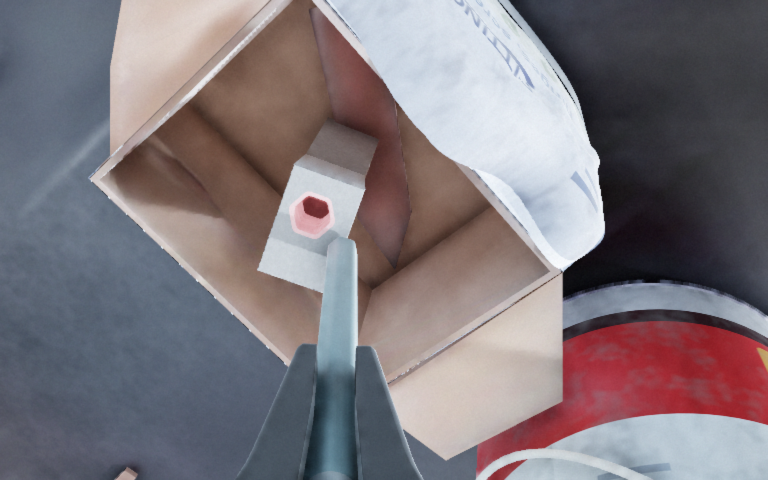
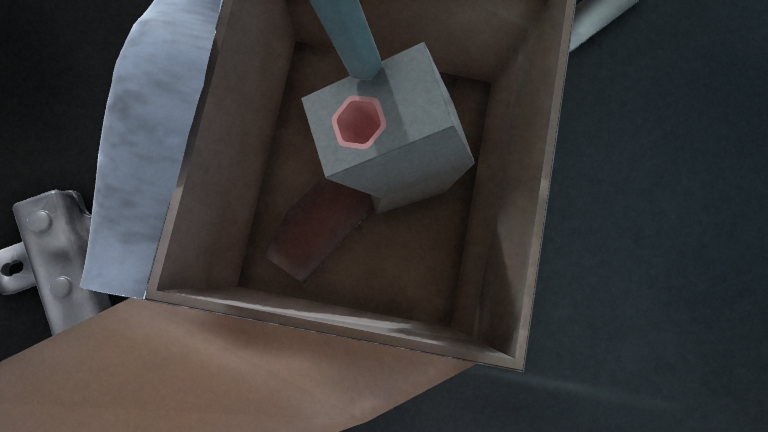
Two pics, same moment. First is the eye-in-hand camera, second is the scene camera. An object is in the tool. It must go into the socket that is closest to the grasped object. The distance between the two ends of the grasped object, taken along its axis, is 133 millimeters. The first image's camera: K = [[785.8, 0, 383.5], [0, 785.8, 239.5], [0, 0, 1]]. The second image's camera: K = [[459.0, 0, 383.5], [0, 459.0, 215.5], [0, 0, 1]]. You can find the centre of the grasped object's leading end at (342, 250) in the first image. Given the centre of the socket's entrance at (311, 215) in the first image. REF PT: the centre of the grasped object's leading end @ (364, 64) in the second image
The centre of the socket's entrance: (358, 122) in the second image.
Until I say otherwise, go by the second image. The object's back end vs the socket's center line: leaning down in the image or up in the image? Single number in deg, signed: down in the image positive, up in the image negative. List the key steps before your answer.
Leading end at (364, 64)
20 mm back along its center line: (341, 14)
If it were straight, that would be at (330, 24)
The difference has a component of 9.6 px up in the image
At about 5.0 px/mm, that's 9.6 / 5.0 = 1.9 mm
Its back end leans asin(1.9 / 20) = 5° that way, so its leading end points down in the image
So: -5
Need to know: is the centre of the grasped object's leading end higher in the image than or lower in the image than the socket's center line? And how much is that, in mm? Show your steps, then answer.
Leading end at (364, 64), socket at (358, 122)
Gap along the axis ≈ 2.0 mm
Pushed straight in, it lands at (367, 67)
Its miss has a component of 53.4 px up in the image
Scale that way ≈ 4.09 px/mm
Offset = 53.4 / 4.09 = 13.1 mm
So: 13.1 mm higher
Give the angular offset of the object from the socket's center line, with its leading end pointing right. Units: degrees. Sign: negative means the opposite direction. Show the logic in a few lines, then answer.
Leading end at (364, 64)
20 mm back along its center line: (341, 14)
If it were straight, that would be at (330, 24)
The difference has a component of 10.5 px right
At about 4.86 px/mm, that's 10.5 / 4.86 = 2.2 mm
Its back end leans asin(2.2 / 20) = 6° that way, so its leading end points left
So: -6
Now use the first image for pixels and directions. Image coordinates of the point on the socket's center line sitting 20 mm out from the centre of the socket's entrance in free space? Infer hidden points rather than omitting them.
(307, 225)
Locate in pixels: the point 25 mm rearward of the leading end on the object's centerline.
(341, 281)
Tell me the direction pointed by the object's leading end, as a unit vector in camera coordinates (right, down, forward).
[-0.03, -0.31, 0.95]
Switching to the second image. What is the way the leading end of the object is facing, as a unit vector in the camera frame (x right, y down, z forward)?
[0.18, 0.16, 0.97]
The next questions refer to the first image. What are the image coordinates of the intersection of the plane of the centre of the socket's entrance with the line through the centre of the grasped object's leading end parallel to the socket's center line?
(342, 248)
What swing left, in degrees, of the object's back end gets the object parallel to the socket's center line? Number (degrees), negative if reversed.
0
